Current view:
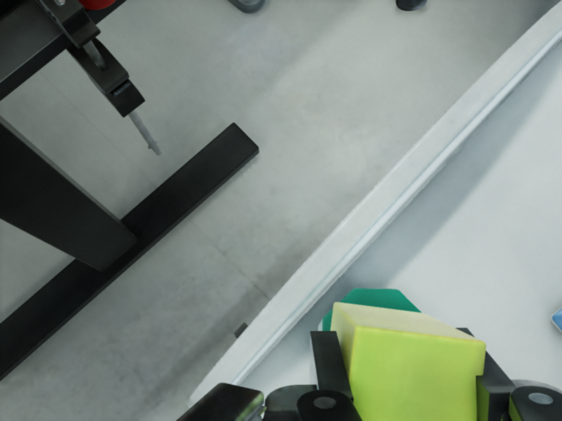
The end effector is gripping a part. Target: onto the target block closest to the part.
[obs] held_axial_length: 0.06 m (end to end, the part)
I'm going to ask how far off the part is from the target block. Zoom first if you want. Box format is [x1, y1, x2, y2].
[200, 161, 460, 421]
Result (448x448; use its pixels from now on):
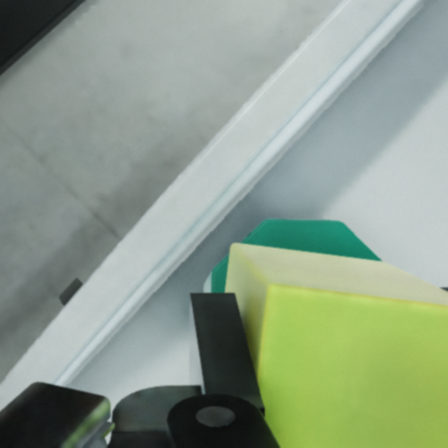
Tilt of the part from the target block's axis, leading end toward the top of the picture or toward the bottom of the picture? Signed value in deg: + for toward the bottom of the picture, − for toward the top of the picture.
-11.3
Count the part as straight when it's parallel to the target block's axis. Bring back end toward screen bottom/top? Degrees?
Toward screen top, 11.3°
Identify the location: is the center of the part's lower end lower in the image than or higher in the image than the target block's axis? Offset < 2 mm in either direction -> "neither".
Lower
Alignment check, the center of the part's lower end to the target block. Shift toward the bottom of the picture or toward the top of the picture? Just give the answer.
Up
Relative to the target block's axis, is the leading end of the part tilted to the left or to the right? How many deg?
0.9° left
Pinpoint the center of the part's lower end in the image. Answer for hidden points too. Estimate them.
(300, 329)
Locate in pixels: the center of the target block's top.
(304, 312)
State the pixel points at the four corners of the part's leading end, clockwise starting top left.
(230, 241), (388, 261), (370, 418), (211, 397)
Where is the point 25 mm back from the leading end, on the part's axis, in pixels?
(323, 355)
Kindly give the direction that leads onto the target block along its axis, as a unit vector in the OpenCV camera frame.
[0.02, 0.25, 0.97]
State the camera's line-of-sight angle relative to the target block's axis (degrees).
8.1
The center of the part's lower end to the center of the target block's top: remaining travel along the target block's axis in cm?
Can't tell exactly from nearly end-on: about 0.40 to 2.70 cm. A side view would help.
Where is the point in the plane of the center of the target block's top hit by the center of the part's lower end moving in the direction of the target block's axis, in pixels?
(289, 331)
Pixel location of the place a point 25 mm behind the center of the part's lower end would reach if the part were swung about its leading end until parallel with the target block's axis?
(320, 325)
